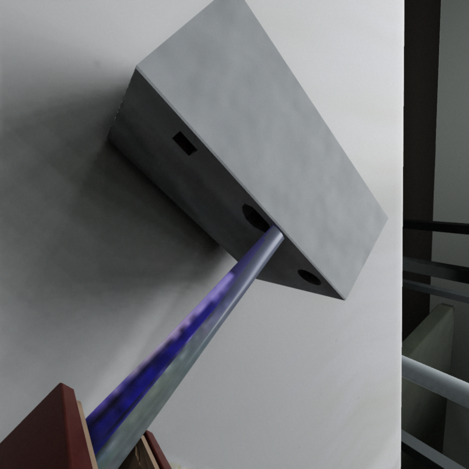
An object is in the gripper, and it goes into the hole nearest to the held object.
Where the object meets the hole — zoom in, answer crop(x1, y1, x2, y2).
crop(190, 170, 340, 320)
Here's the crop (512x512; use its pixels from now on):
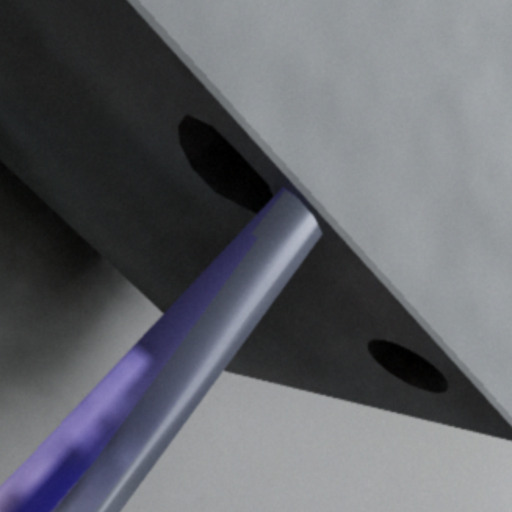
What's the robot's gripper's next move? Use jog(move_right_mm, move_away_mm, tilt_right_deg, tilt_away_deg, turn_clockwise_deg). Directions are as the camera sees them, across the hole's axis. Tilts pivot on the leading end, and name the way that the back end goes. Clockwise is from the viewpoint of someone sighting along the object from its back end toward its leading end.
jog(-7.5, 4.5, 6, -1, 0)
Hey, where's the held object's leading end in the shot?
x=301, y=213
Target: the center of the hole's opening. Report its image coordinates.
x=222, y=169
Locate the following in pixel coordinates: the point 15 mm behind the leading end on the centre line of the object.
x=183, y=350
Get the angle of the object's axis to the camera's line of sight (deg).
66°
